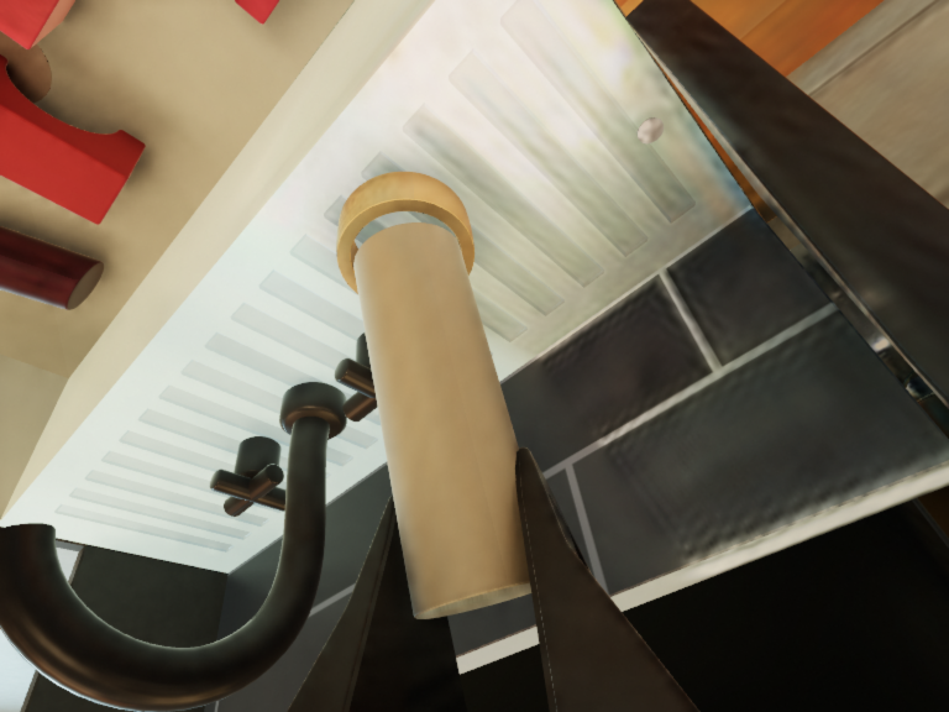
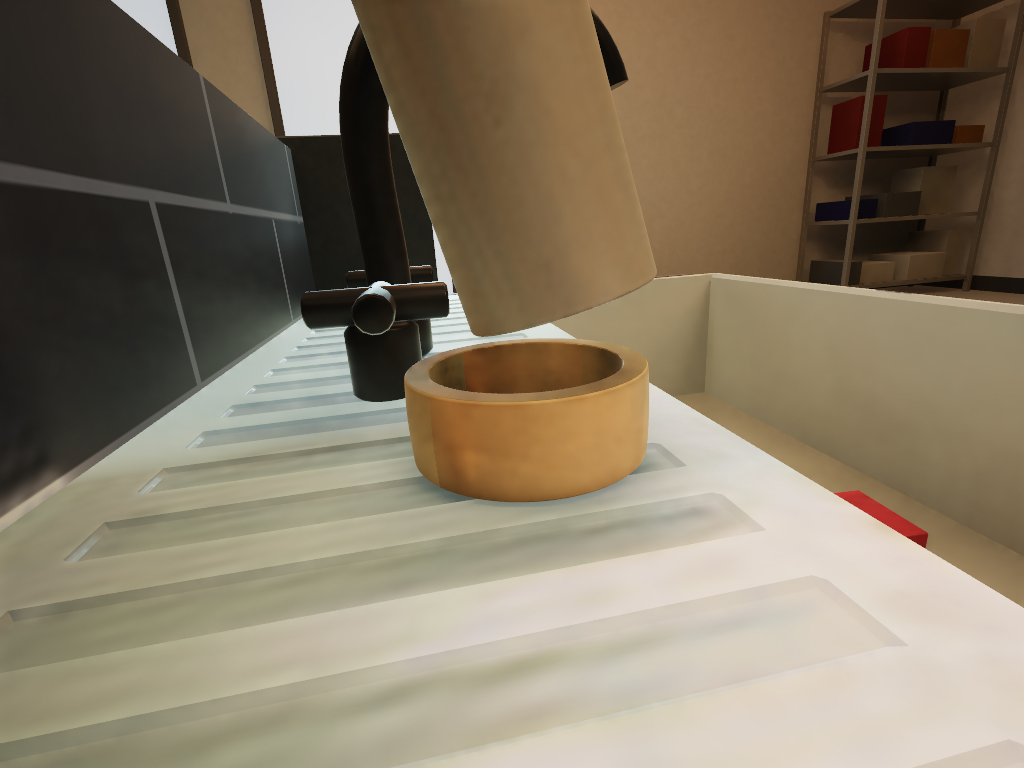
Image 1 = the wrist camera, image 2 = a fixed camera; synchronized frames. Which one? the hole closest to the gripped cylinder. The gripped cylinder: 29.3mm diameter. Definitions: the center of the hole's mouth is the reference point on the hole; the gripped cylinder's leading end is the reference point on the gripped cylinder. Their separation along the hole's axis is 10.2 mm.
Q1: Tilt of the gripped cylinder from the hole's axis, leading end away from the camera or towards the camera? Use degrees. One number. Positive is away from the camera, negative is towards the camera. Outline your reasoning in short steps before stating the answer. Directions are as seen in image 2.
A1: If it were straight, the gripped cylinder would be seen about 82° from end-on
It's seen about 83° from end-on
Its back end leans 83 - 82 = 1° away from the camera, so its leading end points towards the camera
Final answer: -1
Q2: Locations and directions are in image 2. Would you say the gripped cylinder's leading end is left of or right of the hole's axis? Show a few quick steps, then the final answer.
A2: Leading end at (562, 304), hole at (524, 362)
Gap along the axis ≈ 10.2 mm
Pushed straight in, it lands at (564, 367)
Its miss has a component of 39.0 px right
Scale that way ≈ 6.06 px/mm
Offset = 39.0 / 6.06 = 6.4 mm
Final answer: right
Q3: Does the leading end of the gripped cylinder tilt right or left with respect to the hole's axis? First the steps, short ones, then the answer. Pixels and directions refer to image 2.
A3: Leading end at (562, 304)
30 mm back along its center line: (498, 99)
If it were straight, that would be at (554, 84)
The difference has a component of 57.0 px left
At about 7.25 px/mm, that's 57.0 / 7.25 = 7.9 mm
Its back end leans asin(7.9 / 30) = 15° that way, so its leading end points right
Final answer: right
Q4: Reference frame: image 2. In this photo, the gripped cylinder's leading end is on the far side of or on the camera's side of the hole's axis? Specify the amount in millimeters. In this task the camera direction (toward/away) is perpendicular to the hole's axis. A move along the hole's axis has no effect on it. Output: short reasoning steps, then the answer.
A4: Image 2: leading end at (562, 304), hole at (524, 362)
Image 1: leading end at (407, 259), hole at (407, 259)
Let g be the gap along the axis, d the offset away from image 2's camera, and s the offset to the right in image 2
s ≈ 6.4 mm
In image 2 it looks 8.7 mm out along the axis: 0.97 g + 0.25 d - 0.01 s = 8.7
In image 1 it looks 0.2 mm across the axis (right is positive): -0.85 d - 0.53 s = 0.2
Solving: g = 10.1 mm, d = -4.2 mm
Final answer: camera's side, 4.2 mm
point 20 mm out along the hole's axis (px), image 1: (410, 304)
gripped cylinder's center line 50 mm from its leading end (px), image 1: (446, 426)
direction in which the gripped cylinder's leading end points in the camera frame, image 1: [-0.23, -0.85, 0.47]
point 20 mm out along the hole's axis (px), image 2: (517, 240)
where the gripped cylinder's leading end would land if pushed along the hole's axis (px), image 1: (406, 237)
